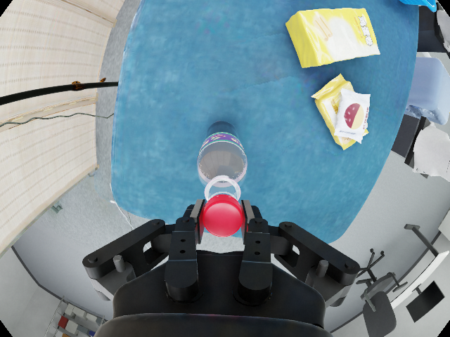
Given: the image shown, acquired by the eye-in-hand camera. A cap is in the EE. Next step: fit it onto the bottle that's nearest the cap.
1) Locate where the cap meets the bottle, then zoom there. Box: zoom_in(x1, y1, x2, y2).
zoom_in(170, 160, 270, 260)
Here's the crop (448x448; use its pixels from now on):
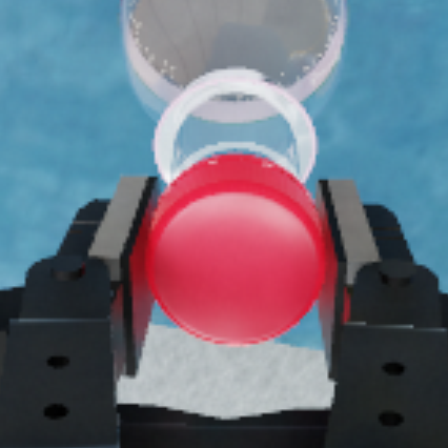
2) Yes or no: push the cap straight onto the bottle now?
No. Swing the cap's rear end 18 deg away from the viewer, pivoting on its leading end. Shift the cap 3 mm toward the viewer. Then guide it straight on.
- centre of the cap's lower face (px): [236, 234]
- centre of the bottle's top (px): [235, 197]
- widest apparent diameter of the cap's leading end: 168 px
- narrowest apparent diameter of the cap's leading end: 156 px
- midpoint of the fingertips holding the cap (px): [236, 238]
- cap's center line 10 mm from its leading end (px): [235, 254]
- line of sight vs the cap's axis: 20 deg
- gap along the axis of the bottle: 7 mm
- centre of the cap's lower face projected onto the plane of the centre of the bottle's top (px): [235, 210]
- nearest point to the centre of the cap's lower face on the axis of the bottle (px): [236, 220]
